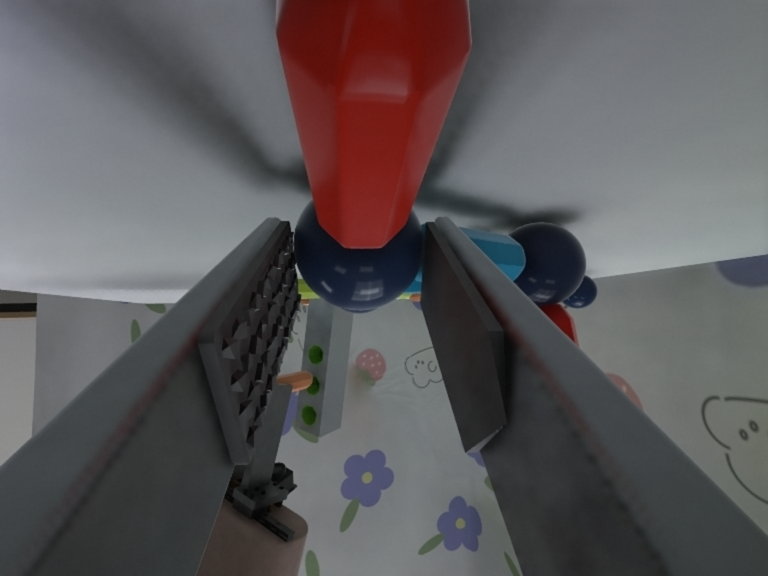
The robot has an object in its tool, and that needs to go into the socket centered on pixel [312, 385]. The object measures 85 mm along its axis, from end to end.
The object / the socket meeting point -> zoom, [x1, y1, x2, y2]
[270, 340, 370, 440]
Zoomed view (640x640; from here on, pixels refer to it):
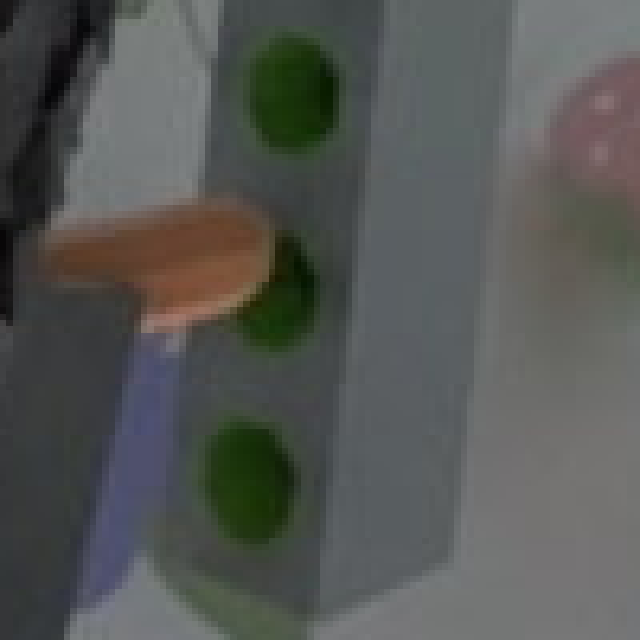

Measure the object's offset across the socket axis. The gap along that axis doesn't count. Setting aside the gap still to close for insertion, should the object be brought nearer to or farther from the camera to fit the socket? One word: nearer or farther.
farther

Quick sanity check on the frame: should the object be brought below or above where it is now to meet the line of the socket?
Below

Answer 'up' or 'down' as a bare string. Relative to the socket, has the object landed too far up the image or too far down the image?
up
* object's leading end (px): (251, 246)
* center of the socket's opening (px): (270, 288)
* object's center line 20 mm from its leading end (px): (161, 267)
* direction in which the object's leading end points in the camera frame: [0.52, 0.06, 0.85]
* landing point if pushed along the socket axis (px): (309, 231)
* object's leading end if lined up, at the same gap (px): (212, 304)
